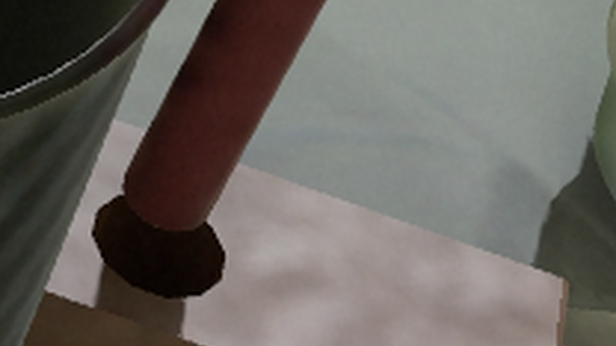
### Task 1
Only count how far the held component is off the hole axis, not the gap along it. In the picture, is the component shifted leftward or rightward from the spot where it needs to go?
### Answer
It's shifted leftward.

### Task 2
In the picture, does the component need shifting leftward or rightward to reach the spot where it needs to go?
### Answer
It needs shifting rightward.

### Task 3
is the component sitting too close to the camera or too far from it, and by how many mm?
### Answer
too far from the camera, 4 mm

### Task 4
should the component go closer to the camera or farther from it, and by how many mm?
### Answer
closer to the camera, 4 mm
